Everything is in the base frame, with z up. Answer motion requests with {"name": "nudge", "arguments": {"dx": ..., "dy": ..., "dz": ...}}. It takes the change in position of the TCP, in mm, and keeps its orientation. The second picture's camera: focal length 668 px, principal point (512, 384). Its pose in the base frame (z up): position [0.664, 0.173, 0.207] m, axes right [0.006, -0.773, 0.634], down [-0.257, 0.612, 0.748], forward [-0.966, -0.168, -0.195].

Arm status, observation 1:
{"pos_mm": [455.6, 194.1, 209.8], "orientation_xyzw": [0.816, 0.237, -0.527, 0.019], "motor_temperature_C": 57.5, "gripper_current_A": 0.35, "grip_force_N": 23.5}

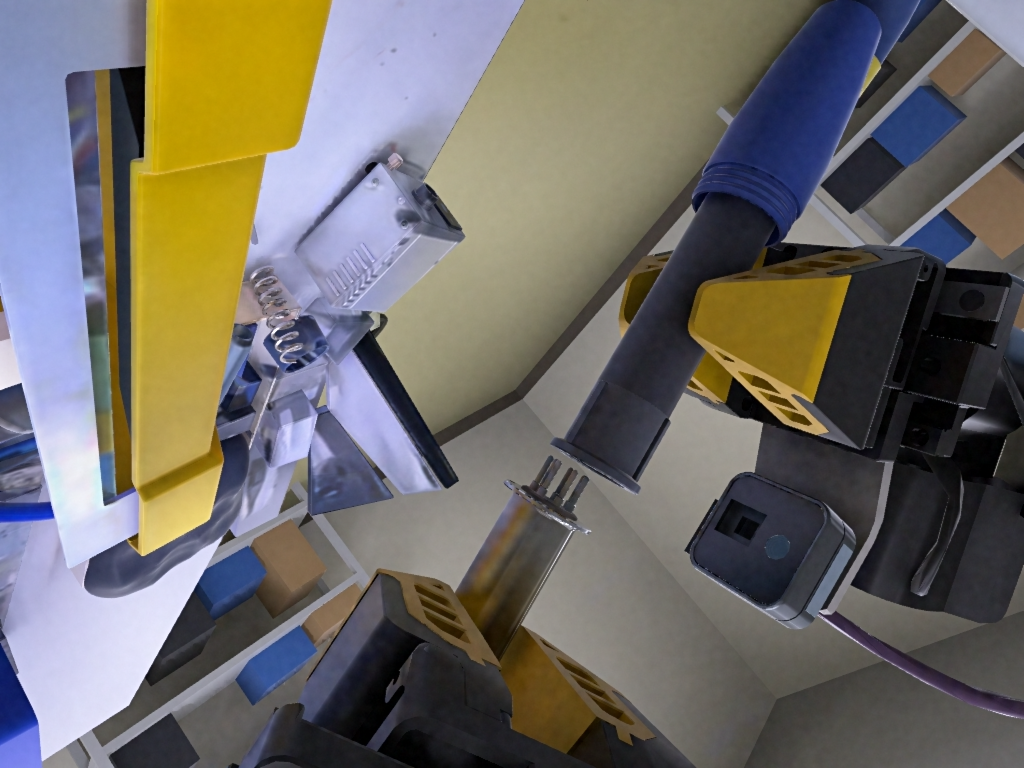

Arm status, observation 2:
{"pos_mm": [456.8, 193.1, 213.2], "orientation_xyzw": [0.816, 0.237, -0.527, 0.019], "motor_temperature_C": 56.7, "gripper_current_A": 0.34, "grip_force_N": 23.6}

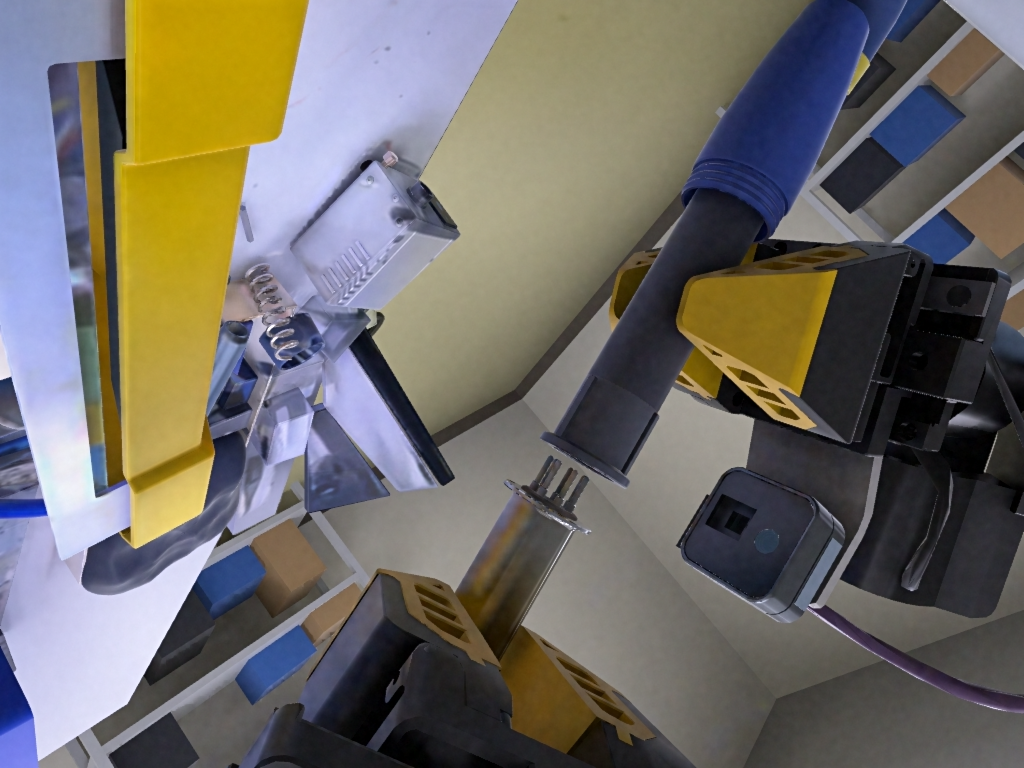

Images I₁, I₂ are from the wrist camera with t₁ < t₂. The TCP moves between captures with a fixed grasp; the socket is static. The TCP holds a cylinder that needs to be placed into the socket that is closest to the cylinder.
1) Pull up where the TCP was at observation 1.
[455.6, 194.1, 209.8]
